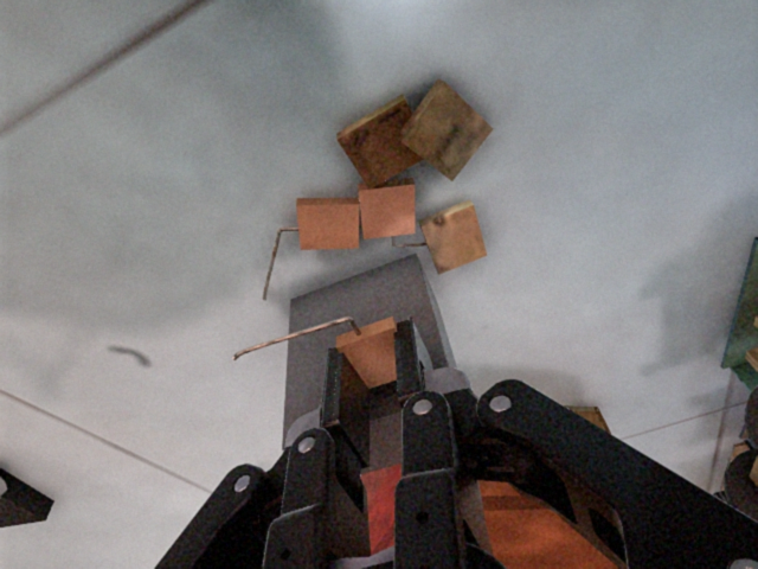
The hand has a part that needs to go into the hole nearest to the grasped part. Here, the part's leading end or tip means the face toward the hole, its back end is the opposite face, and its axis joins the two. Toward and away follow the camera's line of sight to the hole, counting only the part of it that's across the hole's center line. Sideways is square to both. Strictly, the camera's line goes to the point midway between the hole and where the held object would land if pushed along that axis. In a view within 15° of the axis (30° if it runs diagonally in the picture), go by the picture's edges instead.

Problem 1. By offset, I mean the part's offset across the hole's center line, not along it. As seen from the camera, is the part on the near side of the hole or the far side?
far
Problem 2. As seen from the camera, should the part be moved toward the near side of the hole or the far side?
near
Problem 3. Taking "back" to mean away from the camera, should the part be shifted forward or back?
forward
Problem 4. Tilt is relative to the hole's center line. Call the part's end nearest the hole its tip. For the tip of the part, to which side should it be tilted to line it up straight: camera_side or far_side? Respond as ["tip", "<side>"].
["tip", "far_side"]
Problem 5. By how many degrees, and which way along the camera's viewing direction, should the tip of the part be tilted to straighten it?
5° away from the camera
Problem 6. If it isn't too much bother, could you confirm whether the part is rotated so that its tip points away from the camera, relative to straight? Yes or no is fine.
No
